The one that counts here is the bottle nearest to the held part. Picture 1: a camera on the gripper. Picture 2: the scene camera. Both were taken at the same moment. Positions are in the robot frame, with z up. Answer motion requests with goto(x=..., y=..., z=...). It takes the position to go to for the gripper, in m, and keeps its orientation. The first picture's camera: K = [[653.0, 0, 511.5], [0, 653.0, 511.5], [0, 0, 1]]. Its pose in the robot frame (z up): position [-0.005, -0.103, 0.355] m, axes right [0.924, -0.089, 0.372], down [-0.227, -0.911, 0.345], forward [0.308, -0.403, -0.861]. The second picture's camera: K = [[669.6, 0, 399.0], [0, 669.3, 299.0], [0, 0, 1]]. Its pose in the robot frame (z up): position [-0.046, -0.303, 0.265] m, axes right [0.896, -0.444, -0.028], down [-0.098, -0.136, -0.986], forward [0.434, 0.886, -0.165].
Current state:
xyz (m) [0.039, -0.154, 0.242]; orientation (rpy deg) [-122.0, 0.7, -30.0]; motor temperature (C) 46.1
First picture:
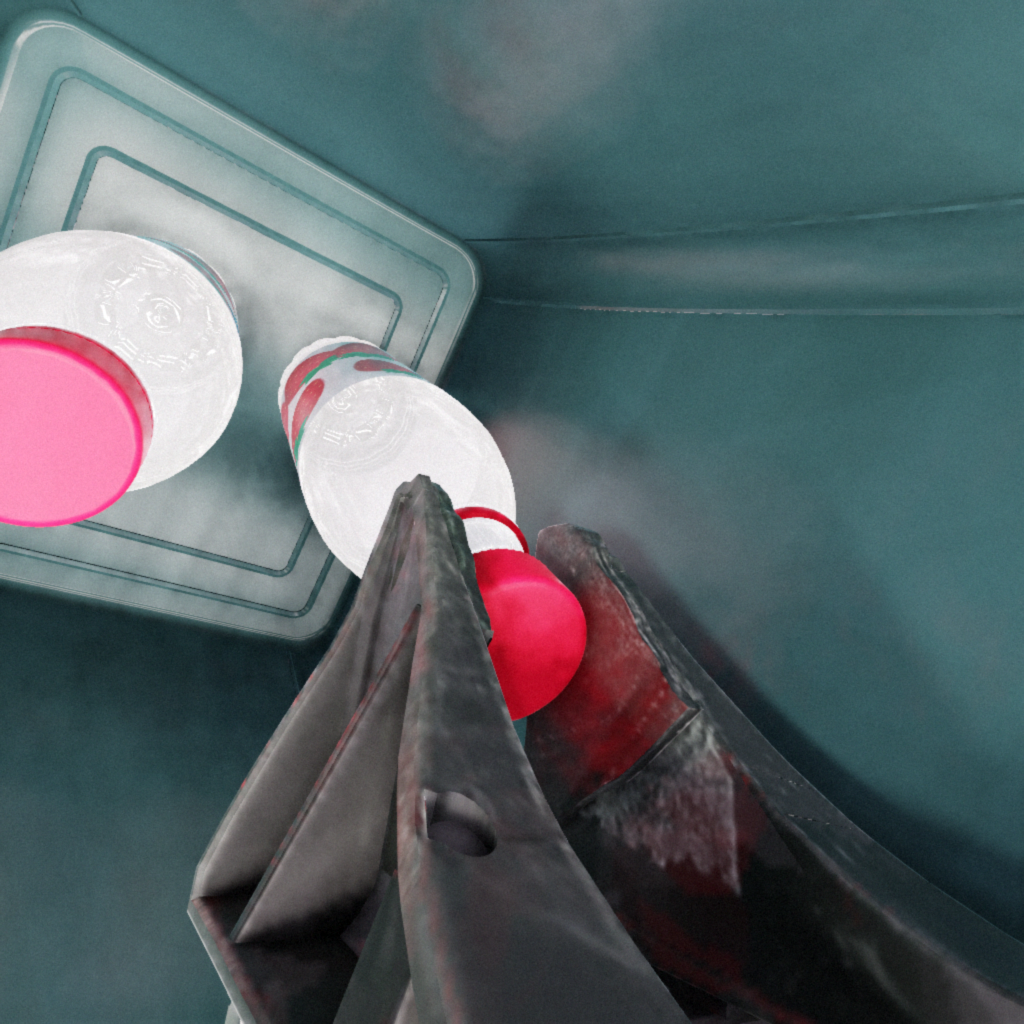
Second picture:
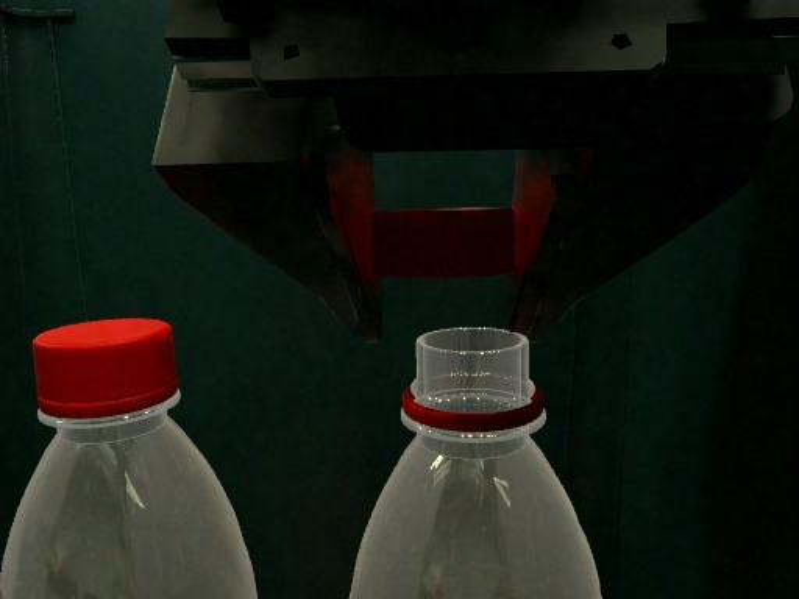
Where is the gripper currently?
[0.039, -0.154, 0.242]
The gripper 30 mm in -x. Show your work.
Now at [0.039, -0.154, 0.242]
Move by [-0.030, 0.000, 0.000]
x: 0.039 - 0.030 = 0.009
y: -0.154 + 0.000 = -0.154
z: 0.242 + 0.000 = 0.242
Answer: goto(x=0.009, y=-0.154, z=0.242)
